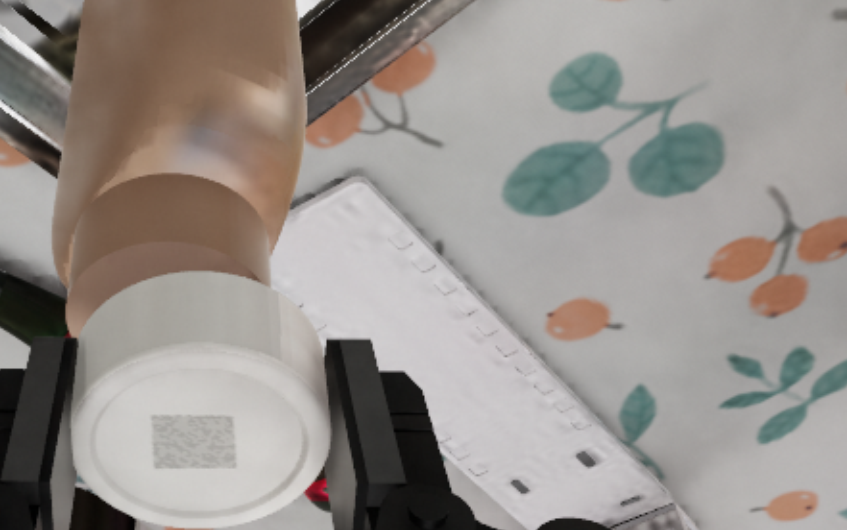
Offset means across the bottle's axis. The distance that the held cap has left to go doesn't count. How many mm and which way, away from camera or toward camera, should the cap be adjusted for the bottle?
3.8 mm away from the camera.

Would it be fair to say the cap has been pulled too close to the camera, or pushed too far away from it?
pulled

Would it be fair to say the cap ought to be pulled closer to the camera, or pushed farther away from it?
pushed

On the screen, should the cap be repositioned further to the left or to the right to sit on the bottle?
It should be repositioned further to the left.

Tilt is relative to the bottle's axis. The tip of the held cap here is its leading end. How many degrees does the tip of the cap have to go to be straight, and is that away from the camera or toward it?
5°, toward the camera
